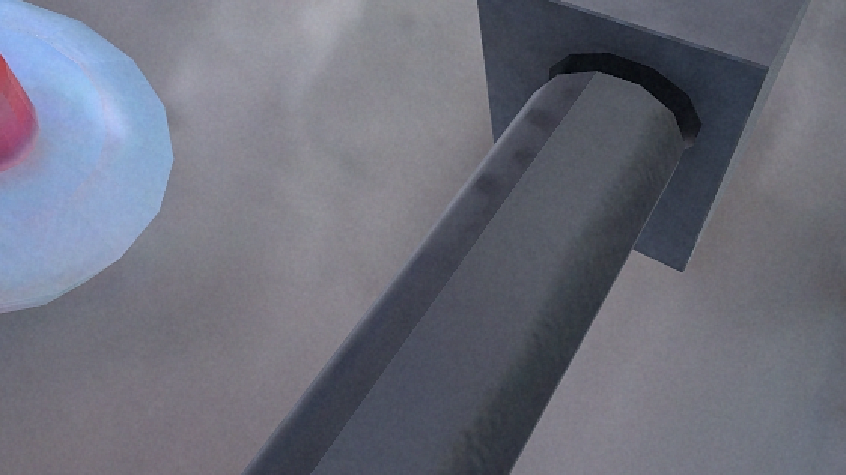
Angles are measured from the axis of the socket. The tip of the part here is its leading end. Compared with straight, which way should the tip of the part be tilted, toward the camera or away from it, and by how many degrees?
Toward the camera, 11.5°
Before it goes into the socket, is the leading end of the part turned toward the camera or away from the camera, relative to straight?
away
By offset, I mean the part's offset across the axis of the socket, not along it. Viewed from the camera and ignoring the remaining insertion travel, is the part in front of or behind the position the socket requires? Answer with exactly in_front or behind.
in_front
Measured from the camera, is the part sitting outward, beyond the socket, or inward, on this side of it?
Inward
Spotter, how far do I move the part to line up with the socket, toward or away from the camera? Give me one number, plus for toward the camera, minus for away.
-3.7 mm
